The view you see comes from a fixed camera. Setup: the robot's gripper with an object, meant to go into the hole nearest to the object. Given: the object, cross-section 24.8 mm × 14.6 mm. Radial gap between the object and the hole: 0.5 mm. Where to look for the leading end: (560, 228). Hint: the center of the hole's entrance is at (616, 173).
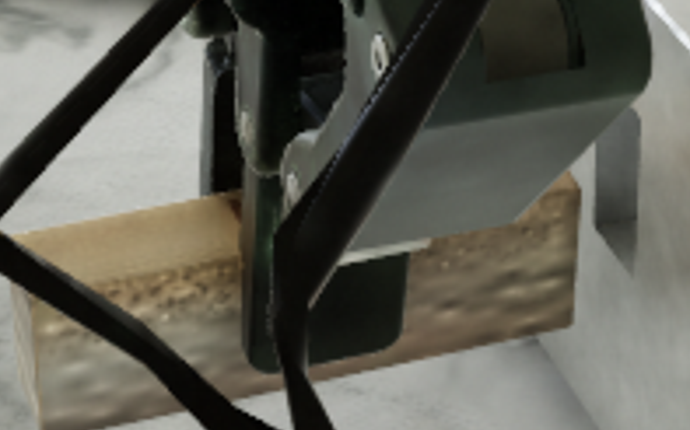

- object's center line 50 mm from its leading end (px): (208, 301)
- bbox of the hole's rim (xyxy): [593, 65, 641, 281]
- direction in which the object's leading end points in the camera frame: [0.93, -0.19, 0.32]
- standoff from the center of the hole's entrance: 0.75 cm
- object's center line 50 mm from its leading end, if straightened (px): (207, 292)
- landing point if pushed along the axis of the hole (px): (611, 219)
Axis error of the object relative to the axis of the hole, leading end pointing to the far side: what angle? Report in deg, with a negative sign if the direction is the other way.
-1
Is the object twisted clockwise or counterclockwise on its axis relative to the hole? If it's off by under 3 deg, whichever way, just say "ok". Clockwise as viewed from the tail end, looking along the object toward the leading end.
clockwise
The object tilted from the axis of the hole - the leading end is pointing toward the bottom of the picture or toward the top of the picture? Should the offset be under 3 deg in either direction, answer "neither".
neither
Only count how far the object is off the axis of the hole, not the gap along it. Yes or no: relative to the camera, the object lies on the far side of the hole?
Yes
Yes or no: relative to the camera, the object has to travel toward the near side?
Yes
